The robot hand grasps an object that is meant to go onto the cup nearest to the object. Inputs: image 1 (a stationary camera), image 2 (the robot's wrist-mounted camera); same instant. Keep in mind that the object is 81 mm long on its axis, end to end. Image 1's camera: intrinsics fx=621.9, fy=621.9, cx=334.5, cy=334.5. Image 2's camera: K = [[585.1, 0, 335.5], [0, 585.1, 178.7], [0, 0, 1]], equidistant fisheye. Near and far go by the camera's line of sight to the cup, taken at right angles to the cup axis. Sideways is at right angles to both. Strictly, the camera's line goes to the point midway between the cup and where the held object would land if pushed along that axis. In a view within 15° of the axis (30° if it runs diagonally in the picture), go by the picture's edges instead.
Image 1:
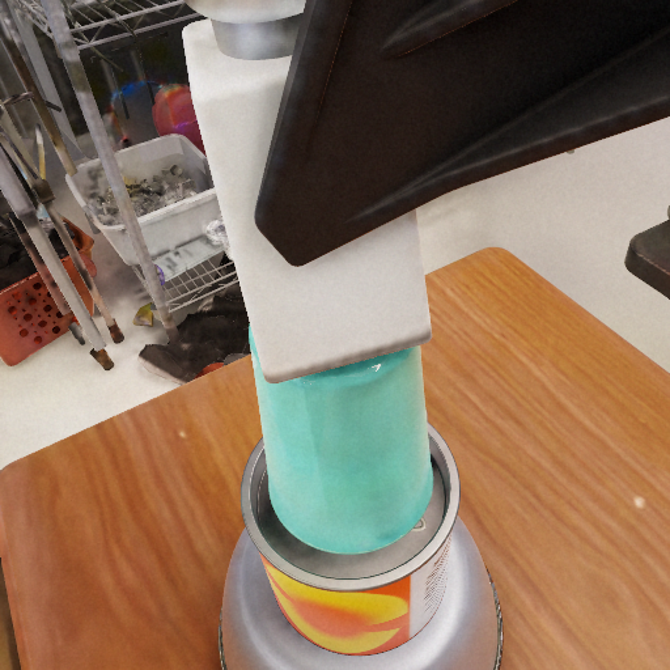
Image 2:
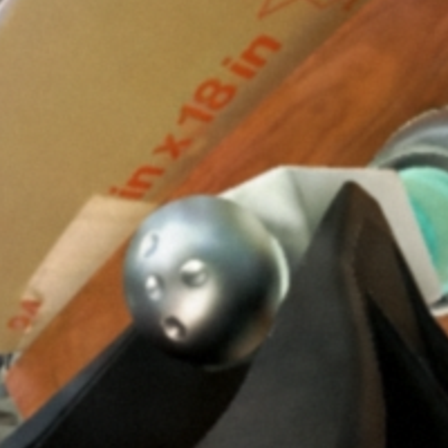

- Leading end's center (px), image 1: (332, 308)
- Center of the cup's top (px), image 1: (332, 317)
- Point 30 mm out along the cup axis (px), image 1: (319, 204)
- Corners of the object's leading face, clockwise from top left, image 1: (244, 278), (386, 242), (435, 343), (266, 388)
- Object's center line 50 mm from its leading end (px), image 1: (289, 88)
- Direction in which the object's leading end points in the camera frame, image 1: [0.14, 0.68, 0.72]
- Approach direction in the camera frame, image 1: [0.08, 0.70, 0.71]
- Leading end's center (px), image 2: (360, 255)
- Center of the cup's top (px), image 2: (364, 253)
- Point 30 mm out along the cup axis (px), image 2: (320, 269)
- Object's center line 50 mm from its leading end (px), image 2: (265, 271)
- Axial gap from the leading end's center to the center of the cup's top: 3.0 mm
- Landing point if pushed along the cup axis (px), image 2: (364, 254)
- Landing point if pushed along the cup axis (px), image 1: (333, 317)
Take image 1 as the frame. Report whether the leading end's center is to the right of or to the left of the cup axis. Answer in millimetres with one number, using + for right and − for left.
+0.2
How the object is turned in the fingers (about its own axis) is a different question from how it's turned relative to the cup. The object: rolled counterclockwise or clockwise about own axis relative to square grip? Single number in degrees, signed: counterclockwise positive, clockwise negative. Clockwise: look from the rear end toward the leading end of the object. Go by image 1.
-1
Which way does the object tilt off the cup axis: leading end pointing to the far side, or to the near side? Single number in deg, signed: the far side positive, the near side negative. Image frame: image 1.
+1
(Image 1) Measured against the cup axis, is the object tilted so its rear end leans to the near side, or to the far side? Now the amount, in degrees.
Near side, 1°
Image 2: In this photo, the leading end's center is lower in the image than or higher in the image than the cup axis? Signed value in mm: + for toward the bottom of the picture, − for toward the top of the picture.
+0.2
